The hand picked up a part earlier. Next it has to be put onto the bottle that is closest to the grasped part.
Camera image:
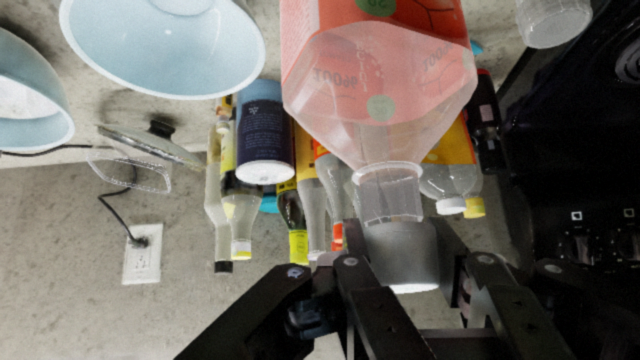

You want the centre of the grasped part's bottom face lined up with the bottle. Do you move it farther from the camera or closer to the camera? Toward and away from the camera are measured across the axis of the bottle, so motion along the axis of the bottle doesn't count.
farther

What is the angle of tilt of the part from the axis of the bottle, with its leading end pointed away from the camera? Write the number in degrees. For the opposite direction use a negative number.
3.7

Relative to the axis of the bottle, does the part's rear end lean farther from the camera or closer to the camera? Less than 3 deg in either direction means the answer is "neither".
closer

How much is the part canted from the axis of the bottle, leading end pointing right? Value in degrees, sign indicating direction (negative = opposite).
0.9
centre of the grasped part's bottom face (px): (395, 231)
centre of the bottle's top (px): (393, 222)
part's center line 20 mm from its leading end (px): (401, 280)
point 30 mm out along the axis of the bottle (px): (402, 292)
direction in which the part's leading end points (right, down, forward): [-0.03, -0.92, 0.39]
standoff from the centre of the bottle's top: 5.7 mm
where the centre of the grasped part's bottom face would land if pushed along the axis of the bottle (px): (394, 218)
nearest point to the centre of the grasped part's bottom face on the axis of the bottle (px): (394, 234)
